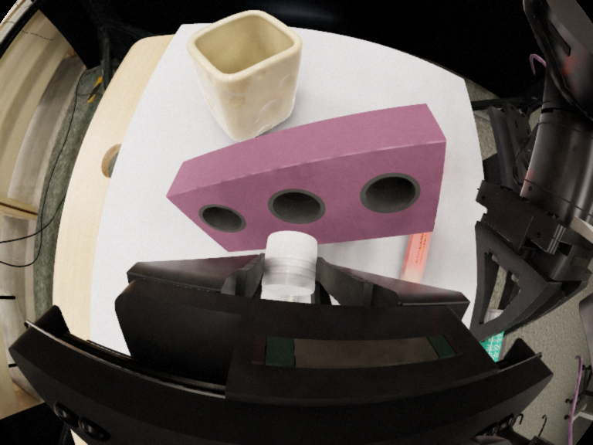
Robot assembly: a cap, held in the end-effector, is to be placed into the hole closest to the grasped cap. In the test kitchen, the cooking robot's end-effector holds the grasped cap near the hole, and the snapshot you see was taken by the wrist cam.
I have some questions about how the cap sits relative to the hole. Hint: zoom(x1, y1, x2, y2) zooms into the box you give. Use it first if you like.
zoom(250, 170, 390, 310)
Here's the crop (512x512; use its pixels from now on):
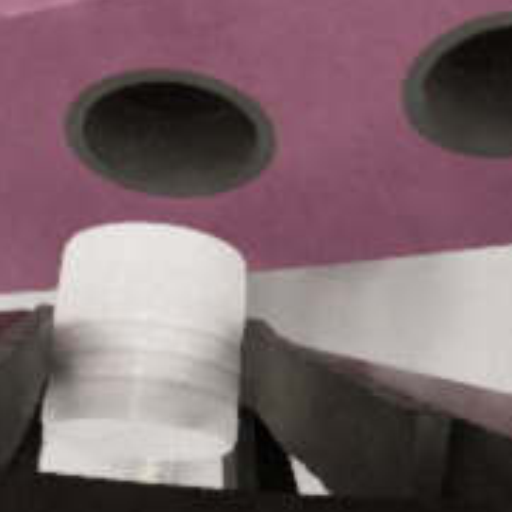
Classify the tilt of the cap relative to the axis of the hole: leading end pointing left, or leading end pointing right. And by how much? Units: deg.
left, 0.8°
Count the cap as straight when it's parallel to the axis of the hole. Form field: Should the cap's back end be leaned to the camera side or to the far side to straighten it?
The back end should be leaned 5.8° to the camera side.
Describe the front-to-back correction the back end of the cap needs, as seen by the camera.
Leaning toward the camera
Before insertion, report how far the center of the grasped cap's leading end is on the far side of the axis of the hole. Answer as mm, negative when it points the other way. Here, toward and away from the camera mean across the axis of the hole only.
1
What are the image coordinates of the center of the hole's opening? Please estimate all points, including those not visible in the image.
[170, 139]
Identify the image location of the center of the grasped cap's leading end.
[154, 261]
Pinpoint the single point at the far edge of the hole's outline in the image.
[164, 187]
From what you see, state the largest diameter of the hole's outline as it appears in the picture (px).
177 px
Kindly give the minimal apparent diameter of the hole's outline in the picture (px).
105 px
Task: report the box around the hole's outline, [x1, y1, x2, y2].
[82, 81, 258, 188]
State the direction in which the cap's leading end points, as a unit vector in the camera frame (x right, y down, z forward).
[0.08, -0.88, 0.46]
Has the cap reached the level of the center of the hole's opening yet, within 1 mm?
no
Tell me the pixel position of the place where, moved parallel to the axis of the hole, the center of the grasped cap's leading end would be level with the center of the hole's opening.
[168, 142]
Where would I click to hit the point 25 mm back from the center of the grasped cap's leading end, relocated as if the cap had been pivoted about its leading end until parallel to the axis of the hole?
[135, 435]
